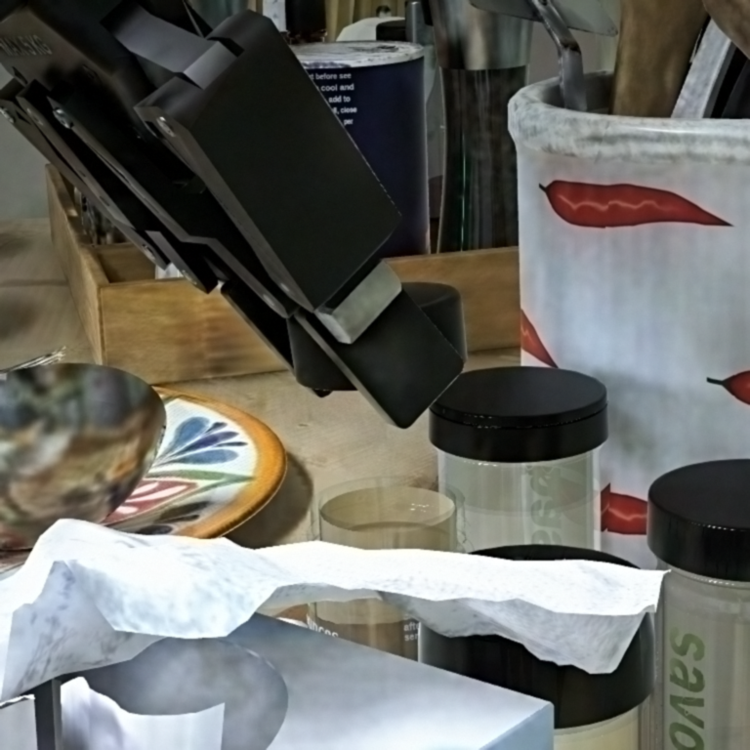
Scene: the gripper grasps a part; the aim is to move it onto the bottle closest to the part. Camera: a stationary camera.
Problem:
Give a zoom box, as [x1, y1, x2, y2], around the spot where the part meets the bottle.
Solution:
[280, 300, 540, 560]
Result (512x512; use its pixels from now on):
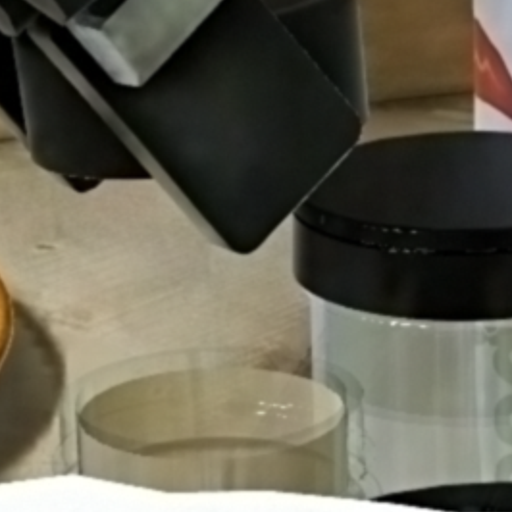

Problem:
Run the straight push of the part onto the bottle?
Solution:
Not yet. Tilt the part's top 5° to the right and 3° nearer to the camera, pivoting on its leading end. Then slide it straight on.
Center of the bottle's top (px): (211,396)
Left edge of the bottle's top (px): (57,402)
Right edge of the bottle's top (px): (364,390)
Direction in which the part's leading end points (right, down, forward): [0.12, 0.97, 0.23]
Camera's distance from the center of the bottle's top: 46.6 cm
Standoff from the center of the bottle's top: 33.1 mm
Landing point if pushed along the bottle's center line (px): (210,397)
